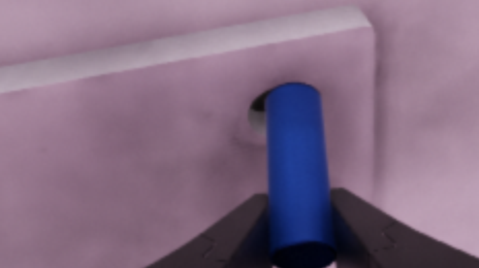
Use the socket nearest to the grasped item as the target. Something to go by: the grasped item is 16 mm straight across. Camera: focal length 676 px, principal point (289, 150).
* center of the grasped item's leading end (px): (293, 100)

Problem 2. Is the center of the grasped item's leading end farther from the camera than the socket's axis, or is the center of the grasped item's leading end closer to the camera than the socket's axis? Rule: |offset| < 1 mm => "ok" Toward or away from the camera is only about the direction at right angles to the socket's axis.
closer
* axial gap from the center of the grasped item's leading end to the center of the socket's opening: 7.1 mm
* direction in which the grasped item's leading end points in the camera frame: [-0.04, -0.80, 0.61]
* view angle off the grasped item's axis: 49°
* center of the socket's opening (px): (276, 113)

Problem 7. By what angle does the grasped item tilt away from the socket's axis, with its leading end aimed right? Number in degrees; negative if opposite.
15

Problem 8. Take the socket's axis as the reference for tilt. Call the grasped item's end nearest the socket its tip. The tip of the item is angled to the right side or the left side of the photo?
It is angled to the right side.
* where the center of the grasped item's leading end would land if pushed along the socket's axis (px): (287, 86)

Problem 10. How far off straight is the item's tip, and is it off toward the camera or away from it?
11°, toward the camera

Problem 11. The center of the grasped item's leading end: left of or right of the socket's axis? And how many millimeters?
right, 5.9 mm

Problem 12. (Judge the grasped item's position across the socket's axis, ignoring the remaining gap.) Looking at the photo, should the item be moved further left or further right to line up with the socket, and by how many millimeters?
Further left, 5.9 mm
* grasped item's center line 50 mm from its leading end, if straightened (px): (346, 220)
